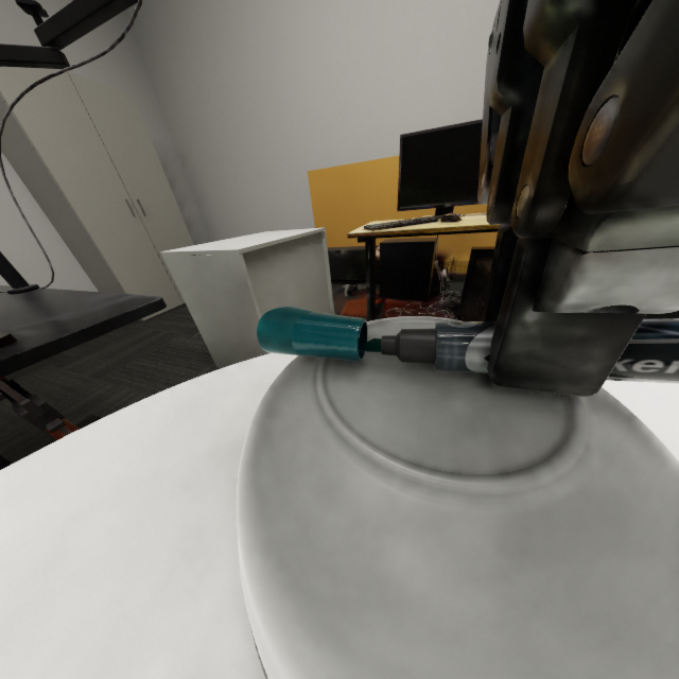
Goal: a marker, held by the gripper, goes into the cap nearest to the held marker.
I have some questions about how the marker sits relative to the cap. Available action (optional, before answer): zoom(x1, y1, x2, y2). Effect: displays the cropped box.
zoom(340, 290, 450, 400)
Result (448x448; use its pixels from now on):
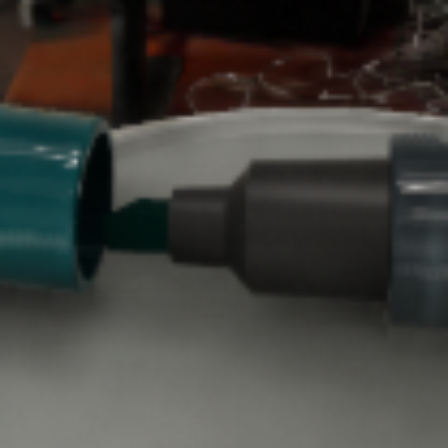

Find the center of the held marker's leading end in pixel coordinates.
[109, 227]

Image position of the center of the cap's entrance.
[95, 206]

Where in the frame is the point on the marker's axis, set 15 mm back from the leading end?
[274, 231]

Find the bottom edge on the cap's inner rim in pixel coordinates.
[87, 280]

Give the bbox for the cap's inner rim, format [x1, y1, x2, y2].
[76, 131, 112, 279]

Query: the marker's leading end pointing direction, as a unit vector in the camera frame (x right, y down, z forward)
[-0.92, -0.01, 0.39]

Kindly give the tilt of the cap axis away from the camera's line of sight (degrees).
78

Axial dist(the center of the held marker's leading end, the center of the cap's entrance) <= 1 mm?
Yes

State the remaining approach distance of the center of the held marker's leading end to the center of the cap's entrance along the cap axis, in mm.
1 mm

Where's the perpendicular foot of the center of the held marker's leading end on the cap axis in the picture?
[104, 207]

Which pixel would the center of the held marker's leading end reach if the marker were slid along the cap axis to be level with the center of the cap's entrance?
[100, 226]

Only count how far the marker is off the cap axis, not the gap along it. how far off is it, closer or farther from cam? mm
farther, 3 mm

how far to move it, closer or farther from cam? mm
closer, 3 mm

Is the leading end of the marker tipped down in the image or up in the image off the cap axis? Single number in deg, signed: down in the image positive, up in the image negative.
+6

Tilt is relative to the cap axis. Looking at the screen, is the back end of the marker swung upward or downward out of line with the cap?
upward

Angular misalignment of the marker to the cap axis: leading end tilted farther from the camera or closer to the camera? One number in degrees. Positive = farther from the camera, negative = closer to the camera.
+5
